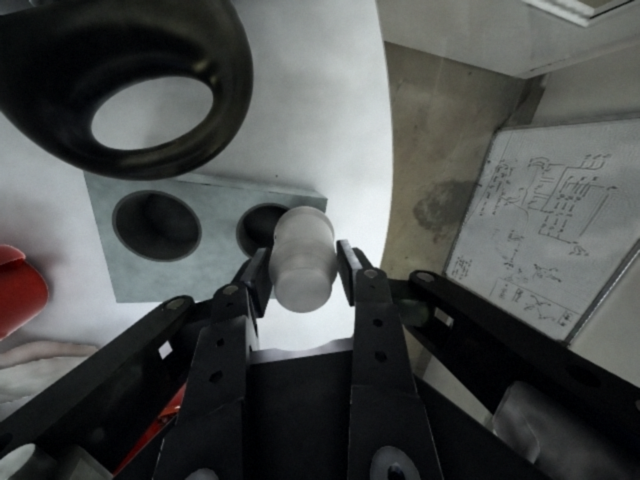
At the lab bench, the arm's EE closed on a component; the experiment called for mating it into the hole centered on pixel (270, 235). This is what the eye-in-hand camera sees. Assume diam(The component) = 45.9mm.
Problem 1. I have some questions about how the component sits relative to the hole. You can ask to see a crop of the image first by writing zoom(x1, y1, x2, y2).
zoom(210, 140, 410, 340)
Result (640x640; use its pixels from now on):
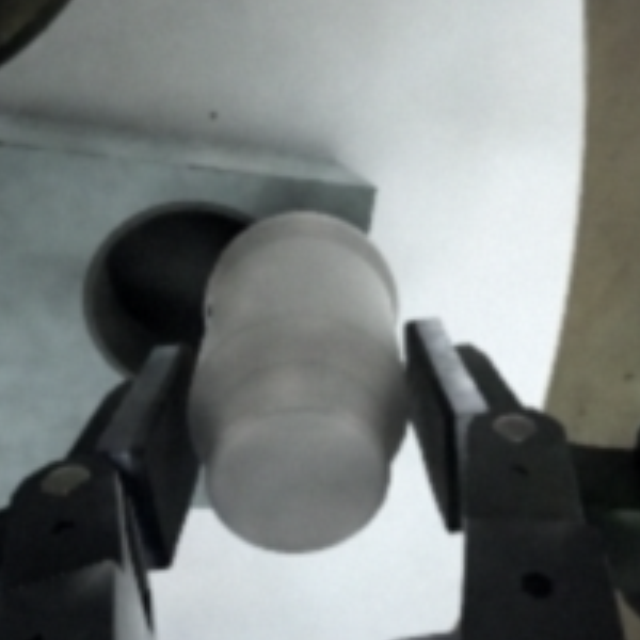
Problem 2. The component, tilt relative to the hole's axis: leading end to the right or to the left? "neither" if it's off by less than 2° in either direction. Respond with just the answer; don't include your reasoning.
right
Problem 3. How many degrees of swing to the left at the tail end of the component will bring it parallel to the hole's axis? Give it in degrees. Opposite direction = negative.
-9
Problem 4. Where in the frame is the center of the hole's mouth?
(195,305)
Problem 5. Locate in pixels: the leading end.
(302,303)
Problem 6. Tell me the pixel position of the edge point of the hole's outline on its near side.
(167,211)
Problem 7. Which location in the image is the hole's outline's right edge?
(289,282)
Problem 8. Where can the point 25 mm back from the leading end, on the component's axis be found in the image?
(303,347)
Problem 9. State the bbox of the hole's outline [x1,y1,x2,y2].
[92, 210, 290, 391]
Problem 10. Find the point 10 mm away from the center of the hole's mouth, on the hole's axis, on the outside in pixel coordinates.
(195,321)
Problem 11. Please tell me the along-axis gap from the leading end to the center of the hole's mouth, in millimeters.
5 mm
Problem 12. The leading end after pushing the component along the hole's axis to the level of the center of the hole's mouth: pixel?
(299,296)
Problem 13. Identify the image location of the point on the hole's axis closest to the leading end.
(195,313)
